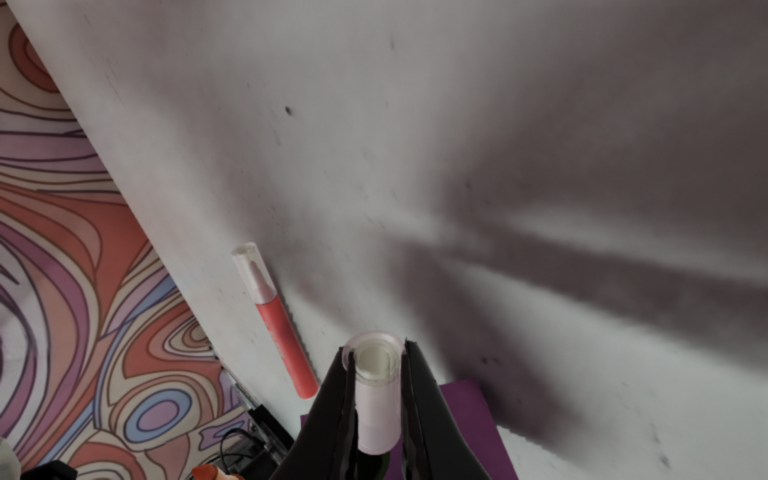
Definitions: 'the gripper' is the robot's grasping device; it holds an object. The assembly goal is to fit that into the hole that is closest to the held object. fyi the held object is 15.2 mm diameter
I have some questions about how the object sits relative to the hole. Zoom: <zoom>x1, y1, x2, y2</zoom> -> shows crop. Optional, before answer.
<zoom>330, 300, 500, 470</zoom>
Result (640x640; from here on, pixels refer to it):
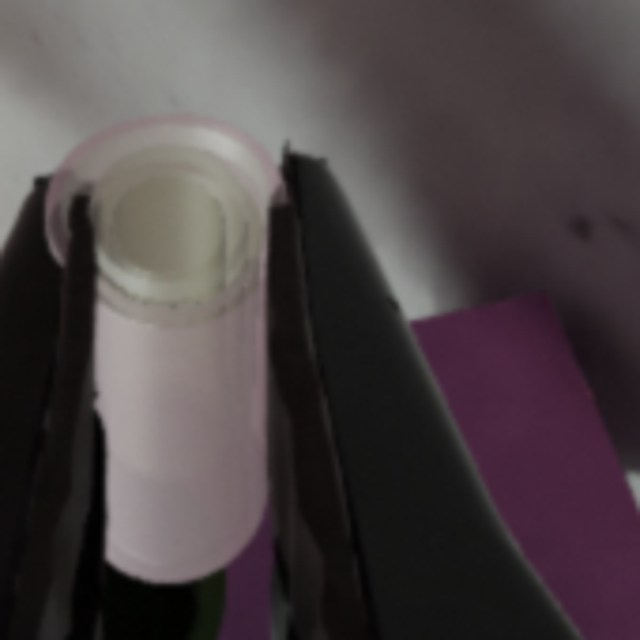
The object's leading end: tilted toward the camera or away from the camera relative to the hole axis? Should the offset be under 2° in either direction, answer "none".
Toward
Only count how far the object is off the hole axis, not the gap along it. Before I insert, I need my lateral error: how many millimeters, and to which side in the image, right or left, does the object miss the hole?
6.2 mm, right
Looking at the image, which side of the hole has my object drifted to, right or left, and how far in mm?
Right, 6.2 mm
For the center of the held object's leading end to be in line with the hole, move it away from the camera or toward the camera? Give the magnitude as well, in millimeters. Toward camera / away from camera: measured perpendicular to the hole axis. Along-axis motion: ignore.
Toward, 4.2 mm
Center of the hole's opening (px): [97, 583]
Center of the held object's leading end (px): [170, 479]
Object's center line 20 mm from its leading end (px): [169, 346]
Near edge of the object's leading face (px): [178, 583]
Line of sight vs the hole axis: 19°
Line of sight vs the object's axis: 24°
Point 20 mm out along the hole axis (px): [85, 480]
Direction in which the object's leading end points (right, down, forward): [-0.01, 0.77, 0.64]
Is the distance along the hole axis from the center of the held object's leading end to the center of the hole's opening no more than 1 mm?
No
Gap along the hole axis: 8.2 mm
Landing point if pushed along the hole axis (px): [170, 520]
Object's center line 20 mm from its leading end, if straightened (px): [168, 359]
